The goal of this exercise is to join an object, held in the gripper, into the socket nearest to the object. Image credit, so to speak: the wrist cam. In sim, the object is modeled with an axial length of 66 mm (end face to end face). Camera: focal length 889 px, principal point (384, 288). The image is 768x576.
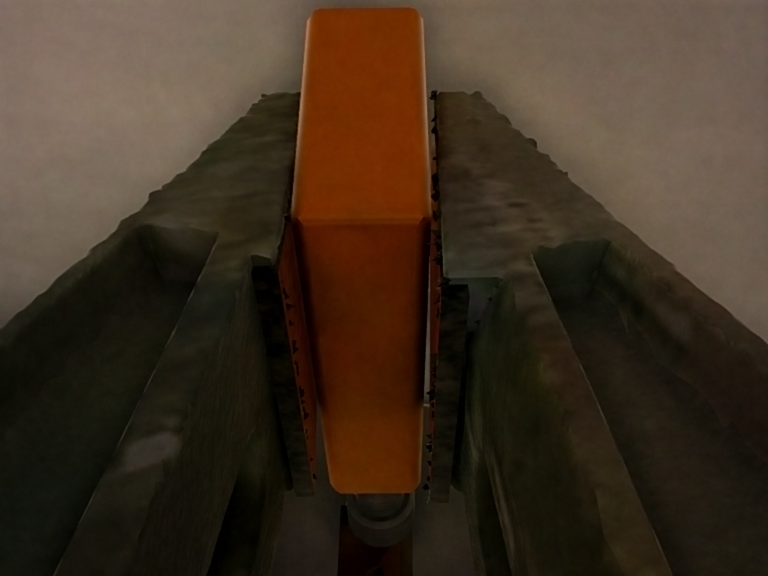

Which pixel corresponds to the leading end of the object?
(381, 516)

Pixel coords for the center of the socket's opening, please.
(376, 545)

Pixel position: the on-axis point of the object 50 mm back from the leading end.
(369, 258)

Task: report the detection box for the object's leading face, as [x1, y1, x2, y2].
[348, 486, 414, 549]

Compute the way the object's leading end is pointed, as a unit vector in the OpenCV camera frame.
[0.01, 0.60, 0.80]

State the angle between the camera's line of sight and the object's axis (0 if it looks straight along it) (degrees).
22°

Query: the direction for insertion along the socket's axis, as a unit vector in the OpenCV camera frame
[-0.25, 0.61, 0.76]

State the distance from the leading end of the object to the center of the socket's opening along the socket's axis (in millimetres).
4.5 mm

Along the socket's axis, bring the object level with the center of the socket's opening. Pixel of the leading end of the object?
(372, 531)

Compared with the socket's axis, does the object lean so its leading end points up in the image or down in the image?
up

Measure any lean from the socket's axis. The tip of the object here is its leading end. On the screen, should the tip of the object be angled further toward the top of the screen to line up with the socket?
No
